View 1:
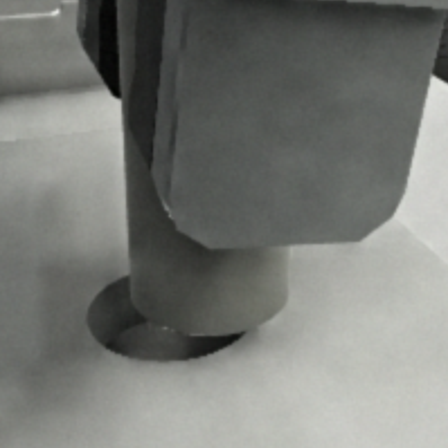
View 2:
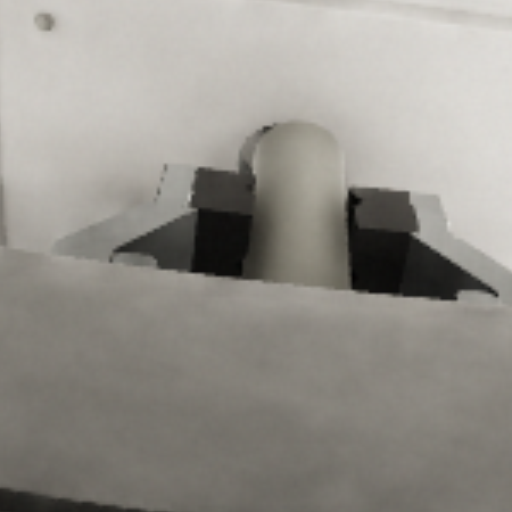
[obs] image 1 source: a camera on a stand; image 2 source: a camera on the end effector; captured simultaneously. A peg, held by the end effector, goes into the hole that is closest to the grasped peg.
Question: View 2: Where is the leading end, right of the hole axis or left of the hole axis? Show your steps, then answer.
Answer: Leading end at (298, 158), hole at (284, 164)
Gap along the axis ≈ 2.7 mm
Pushed straight in, it lands at (299, 150)
Its miss has a component of 13.9 px right
Scale that way ≈ 5.4 px/mm
Offset = 13.9 / 5.4 = 2.6 mm
So: right
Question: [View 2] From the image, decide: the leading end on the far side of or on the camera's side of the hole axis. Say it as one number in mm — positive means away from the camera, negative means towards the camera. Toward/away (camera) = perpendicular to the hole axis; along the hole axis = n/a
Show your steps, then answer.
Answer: View 2: leading end at (298, 158), hole at (284, 164)
View 1: leading end at (210, 291), hole at (172, 308)
Let g be the gap along the axis, d the offset away from view 2's camera, and s the offset to the right in view 2
s ≈ 2.6 mm
In view 2 it looks -1.4 mm out along the axis: 0.54 g + 0.84 d - 0.01 s = -1.4
In view 1 it looks 1.4 mm out along the axis: 0.83 g - 0.15 d - 0.53 s = 1.4
Solving: g = 2.7 mm, d = -3.4 mm
So: -3.4
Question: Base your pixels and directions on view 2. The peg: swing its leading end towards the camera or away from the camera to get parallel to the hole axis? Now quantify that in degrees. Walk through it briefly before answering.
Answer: Leading end at (298, 158)
30 mm back along its center line: (296, 259)
If it were straight, that would be at (293, 261)
The difference has a component of 2.5 px towards the camera
At about 5.01 px/mm, that's 2.5 / 5.01 = 0.5 mm
Its tail end leans asin(0.5 / 30) = 1° that way, so its leading end points away from the camera
So: towards, 1°
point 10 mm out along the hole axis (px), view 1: (167, 223)
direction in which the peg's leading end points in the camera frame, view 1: [-0.02, 0.93, 0.38]
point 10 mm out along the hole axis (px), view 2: (282, 195)
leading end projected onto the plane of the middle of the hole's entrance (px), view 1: (211, 313)
